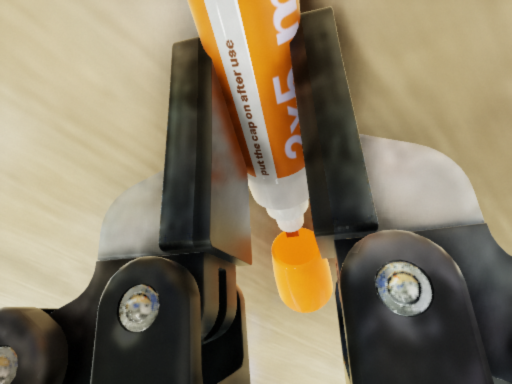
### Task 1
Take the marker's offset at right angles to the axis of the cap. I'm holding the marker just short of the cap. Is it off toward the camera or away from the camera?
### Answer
It's off away from the camera.

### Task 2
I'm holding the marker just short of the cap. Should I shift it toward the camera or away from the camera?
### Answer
I should shift it toward the camera.

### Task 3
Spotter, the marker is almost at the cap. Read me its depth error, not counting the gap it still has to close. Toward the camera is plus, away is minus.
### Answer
-3.1 mm
